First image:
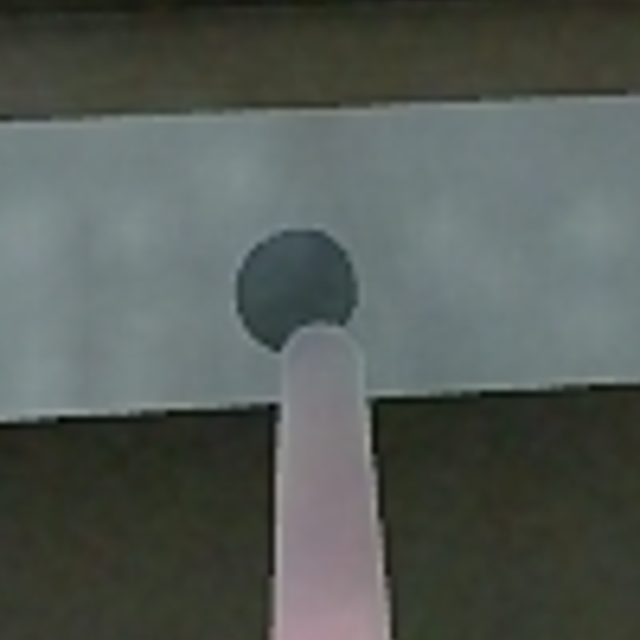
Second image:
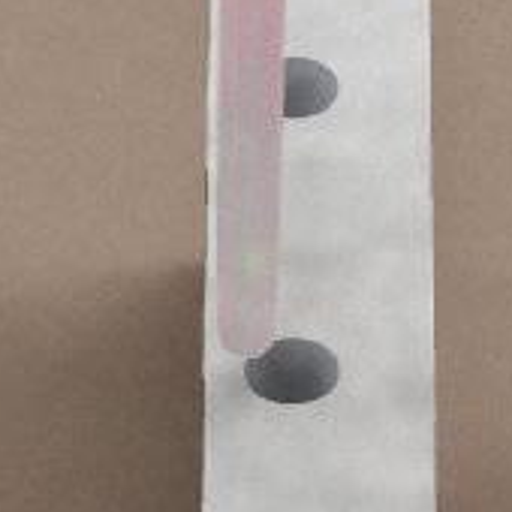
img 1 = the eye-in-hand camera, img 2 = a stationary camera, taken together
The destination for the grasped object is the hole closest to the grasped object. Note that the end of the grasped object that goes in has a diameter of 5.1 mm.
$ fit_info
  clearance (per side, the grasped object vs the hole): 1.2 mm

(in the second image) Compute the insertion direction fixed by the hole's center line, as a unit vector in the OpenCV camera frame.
[0.05, 0.74, 0.68]

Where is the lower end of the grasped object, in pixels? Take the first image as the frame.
[321, 357]

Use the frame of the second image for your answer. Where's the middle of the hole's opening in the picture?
[291, 371]

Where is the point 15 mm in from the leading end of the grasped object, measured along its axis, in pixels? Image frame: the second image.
[249, 180]

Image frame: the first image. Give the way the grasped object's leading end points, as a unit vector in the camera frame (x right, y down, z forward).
[-0.09, -0.08, 0.99]

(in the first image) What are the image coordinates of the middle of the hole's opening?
[296, 290]

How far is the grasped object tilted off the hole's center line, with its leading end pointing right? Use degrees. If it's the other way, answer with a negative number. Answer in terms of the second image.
-1

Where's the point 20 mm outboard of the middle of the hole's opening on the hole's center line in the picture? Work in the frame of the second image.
[291, 181]

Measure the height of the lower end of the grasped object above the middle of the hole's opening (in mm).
2.9

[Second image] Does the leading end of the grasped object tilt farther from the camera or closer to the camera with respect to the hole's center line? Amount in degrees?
14° closer

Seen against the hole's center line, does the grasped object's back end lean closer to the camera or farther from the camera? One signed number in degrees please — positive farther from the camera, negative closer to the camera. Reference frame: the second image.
14

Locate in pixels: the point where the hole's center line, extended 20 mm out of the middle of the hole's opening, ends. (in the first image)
[383, 354]

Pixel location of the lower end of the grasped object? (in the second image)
[246, 350]

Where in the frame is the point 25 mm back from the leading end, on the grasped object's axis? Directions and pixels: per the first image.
[324, 439]

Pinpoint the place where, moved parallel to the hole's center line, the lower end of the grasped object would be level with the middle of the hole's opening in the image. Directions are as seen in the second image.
[246, 378]

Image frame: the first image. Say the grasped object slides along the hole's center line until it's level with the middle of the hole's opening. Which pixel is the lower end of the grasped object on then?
[309, 348]
